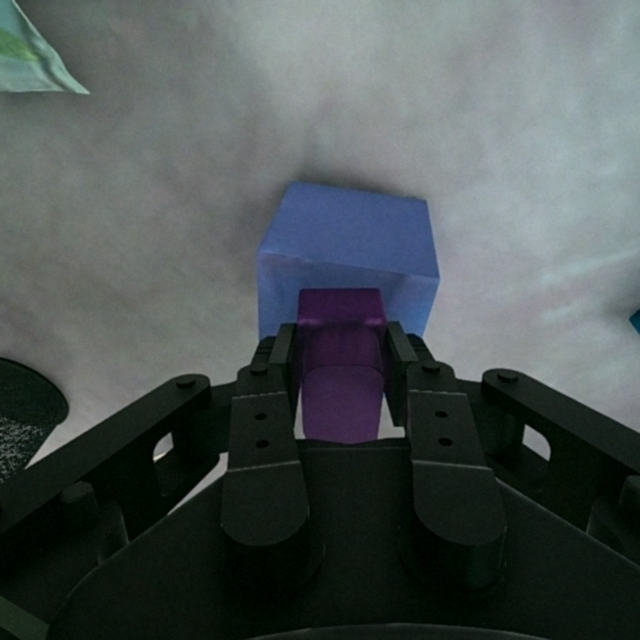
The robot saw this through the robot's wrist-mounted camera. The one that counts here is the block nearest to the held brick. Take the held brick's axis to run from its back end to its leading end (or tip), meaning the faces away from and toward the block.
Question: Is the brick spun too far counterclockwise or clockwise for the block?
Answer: Counterclockwise
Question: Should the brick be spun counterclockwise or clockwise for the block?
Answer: Clockwise
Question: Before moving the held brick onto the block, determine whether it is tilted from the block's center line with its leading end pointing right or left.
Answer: left
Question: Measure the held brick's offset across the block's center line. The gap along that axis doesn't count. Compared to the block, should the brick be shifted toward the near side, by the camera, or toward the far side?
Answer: Toward the near side, 4 mm.
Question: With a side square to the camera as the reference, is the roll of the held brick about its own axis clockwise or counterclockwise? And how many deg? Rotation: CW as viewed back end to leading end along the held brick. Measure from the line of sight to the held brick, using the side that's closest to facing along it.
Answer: 3° clockwise
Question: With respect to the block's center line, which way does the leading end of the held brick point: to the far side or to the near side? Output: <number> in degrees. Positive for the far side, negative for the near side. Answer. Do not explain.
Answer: 1
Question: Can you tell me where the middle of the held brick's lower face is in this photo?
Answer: [338, 352]
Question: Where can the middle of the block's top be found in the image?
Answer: [338, 335]
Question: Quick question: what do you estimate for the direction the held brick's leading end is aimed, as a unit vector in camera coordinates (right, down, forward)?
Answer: [0.00, -0.61, 0.79]
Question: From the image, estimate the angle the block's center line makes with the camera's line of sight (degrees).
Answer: 41
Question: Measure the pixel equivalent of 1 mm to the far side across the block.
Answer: 1.8
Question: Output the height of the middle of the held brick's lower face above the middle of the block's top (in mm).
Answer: 6
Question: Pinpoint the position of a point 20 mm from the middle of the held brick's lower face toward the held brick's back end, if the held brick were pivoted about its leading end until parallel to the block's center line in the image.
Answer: [333, 389]
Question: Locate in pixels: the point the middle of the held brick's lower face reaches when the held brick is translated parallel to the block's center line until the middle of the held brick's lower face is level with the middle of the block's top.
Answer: [339, 343]
